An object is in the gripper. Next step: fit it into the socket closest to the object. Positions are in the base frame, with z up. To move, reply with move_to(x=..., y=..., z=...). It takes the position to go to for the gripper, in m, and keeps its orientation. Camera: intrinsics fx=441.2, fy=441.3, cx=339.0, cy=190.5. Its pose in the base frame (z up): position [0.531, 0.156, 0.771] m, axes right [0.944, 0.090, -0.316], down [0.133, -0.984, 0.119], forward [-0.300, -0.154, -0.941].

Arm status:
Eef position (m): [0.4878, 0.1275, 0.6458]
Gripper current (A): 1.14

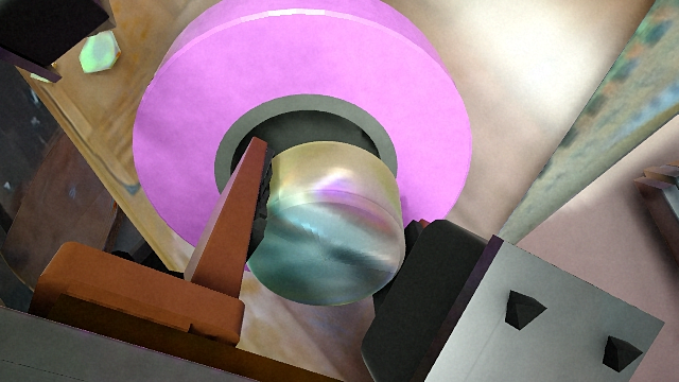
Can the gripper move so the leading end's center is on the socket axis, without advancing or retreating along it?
move_to(x=0.4830, y=0.1307, z=0.6503)
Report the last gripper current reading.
1.14 A
